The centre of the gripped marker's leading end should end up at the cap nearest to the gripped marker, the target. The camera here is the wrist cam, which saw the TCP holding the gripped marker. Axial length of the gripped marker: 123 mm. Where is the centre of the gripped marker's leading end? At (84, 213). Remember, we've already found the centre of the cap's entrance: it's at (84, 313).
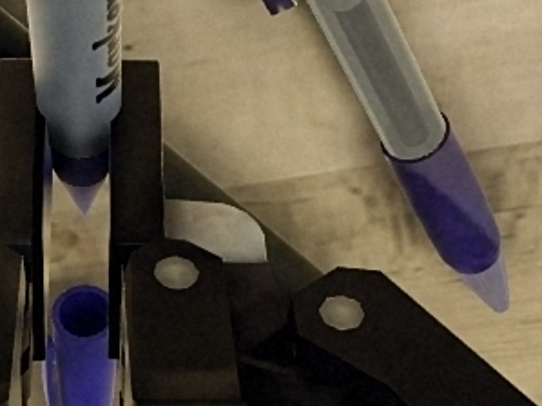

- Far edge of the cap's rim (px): (84, 290)
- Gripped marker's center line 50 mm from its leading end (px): (77, 56)
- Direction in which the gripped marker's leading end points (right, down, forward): [-0.06, 0.42, 0.90]
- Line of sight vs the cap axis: 29 degrees
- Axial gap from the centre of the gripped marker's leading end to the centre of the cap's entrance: 35.4 mm
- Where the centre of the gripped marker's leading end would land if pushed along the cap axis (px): (86, 322)
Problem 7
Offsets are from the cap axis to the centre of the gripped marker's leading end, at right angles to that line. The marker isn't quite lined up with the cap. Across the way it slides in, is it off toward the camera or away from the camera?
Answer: toward
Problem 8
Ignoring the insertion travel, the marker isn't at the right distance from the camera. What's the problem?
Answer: It's too close to the camera.
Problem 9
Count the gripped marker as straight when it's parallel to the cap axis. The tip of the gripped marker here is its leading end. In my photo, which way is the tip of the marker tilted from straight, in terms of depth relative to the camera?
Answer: Away from the camera
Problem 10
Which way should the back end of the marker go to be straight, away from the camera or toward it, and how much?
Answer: Away from the camera, 10 degrees.
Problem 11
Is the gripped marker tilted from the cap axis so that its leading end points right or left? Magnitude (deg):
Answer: Right, 1 degree
